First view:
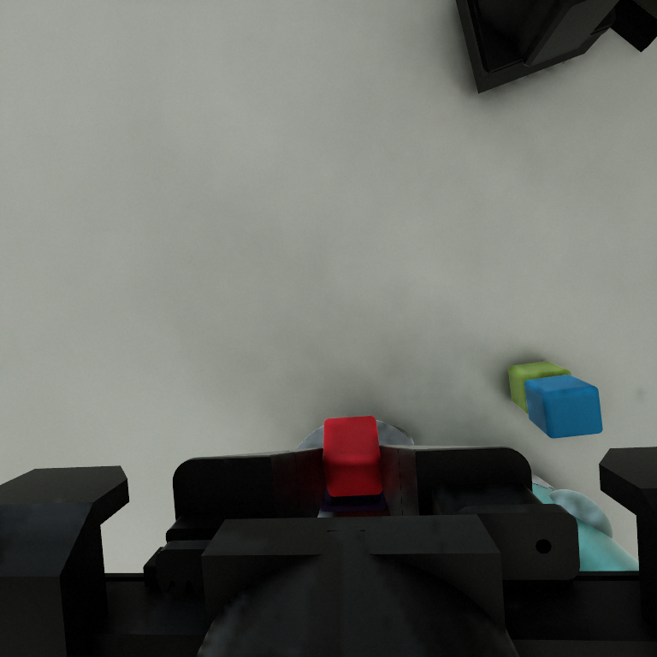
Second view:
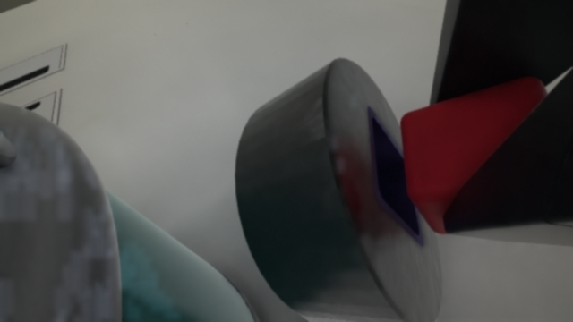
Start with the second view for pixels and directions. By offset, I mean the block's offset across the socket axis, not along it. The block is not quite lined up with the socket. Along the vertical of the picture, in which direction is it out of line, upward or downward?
Downward
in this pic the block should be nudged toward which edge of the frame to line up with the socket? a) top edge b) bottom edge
a
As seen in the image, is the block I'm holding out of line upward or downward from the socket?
downward
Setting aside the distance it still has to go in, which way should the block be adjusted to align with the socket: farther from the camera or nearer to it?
Farther
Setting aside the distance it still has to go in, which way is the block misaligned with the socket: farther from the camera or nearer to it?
Nearer
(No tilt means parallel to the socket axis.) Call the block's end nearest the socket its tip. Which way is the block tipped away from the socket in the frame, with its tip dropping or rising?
rising
